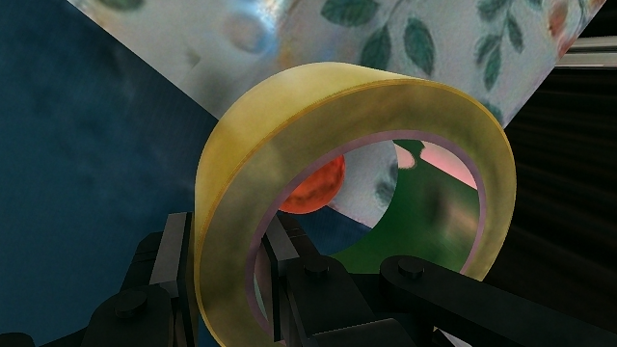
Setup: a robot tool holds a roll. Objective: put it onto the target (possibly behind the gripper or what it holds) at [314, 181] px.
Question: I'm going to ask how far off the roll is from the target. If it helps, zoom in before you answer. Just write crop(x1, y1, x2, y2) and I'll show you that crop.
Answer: crop(180, 7, 520, 347)
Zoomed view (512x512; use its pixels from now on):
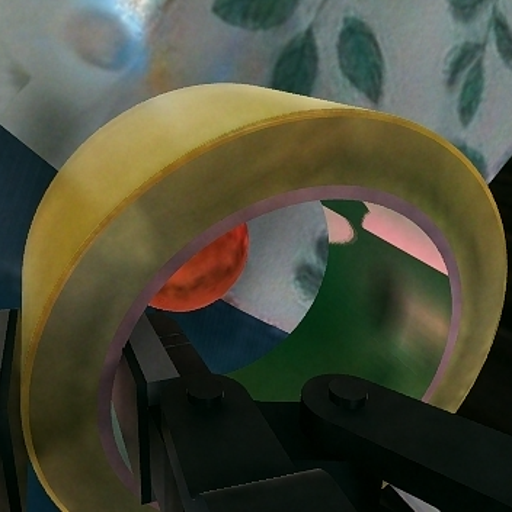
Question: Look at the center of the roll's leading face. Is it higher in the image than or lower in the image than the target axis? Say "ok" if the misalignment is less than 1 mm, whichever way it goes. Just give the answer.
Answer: ok
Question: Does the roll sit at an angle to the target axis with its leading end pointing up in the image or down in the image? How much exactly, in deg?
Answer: up, 5 degrees
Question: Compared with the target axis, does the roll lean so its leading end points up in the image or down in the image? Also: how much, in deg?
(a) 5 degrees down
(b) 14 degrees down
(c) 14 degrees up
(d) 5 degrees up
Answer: d
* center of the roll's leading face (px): x=215, y=274
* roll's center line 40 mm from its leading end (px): x=280, y=356
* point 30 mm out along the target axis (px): x=244, y=304
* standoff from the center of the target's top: 9.6 mm
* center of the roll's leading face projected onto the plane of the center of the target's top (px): x=203, y=263
